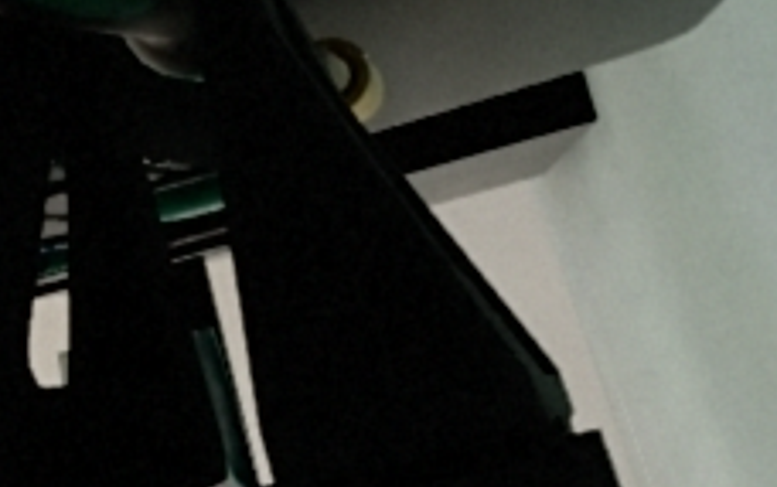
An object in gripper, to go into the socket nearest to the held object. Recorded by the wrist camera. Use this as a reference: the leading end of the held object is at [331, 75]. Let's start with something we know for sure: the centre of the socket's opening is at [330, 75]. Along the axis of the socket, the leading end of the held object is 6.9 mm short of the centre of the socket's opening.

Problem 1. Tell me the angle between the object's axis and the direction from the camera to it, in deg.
13 degrees
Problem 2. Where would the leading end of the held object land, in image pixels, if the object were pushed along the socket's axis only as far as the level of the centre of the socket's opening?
[335, 79]
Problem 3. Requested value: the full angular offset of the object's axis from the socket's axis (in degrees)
2 degrees
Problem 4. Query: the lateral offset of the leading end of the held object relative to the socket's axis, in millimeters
1.6 mm
